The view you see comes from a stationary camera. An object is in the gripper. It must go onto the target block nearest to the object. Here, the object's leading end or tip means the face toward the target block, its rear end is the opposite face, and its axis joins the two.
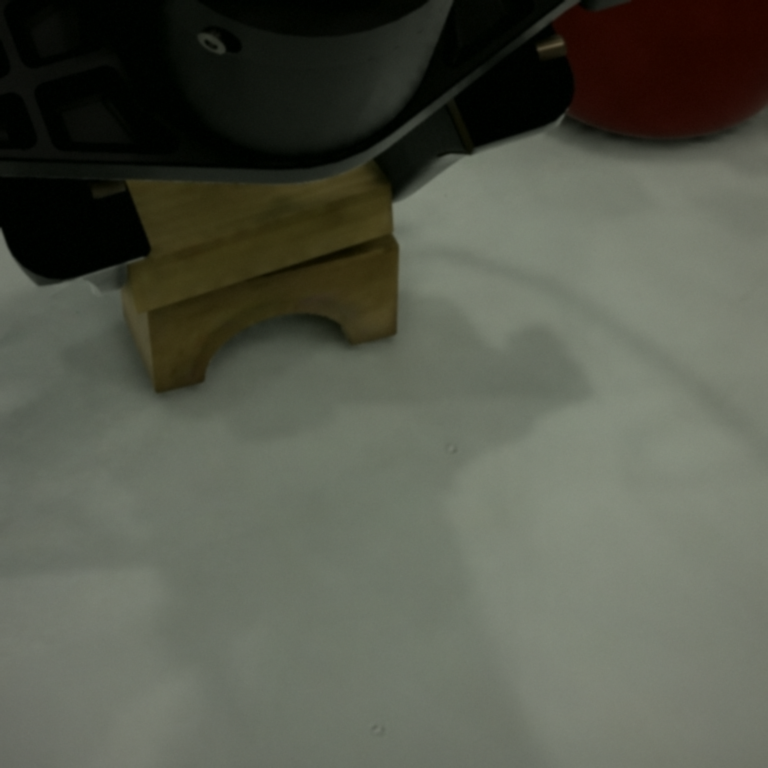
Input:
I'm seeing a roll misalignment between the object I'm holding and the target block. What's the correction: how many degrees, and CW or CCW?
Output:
3° CW
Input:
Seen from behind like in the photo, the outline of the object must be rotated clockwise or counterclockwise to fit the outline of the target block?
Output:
clockwise
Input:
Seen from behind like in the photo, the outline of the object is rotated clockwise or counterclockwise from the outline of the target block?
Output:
counterclockwise
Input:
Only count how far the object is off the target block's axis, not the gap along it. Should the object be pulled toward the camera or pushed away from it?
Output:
pushed
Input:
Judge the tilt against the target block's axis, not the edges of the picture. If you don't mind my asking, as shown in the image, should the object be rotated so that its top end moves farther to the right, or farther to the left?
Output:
Its top end should move 4° farther to the right.
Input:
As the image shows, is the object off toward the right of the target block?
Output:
No
